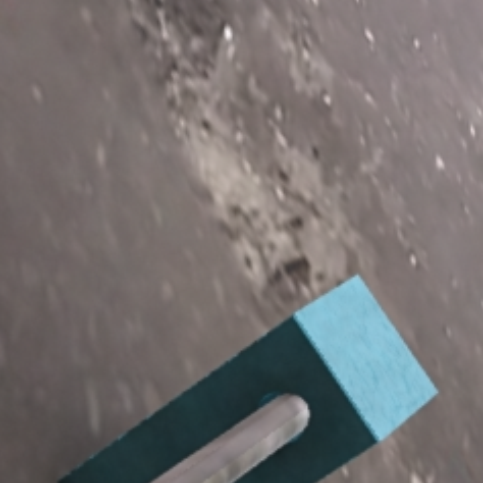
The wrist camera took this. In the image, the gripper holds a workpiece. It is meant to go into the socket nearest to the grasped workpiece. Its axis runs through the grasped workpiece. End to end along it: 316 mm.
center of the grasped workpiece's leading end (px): [295, 409]
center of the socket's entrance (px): [280, 417]
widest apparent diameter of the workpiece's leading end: 38 px
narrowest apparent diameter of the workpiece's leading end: 32 px
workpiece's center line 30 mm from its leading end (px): [224, 463]
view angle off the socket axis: 30 degrees
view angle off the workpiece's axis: 30 degrees
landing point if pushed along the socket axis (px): [309, 399]

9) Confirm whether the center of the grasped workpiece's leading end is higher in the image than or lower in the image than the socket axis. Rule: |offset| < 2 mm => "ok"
higher

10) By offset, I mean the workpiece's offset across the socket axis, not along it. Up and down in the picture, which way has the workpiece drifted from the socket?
Up
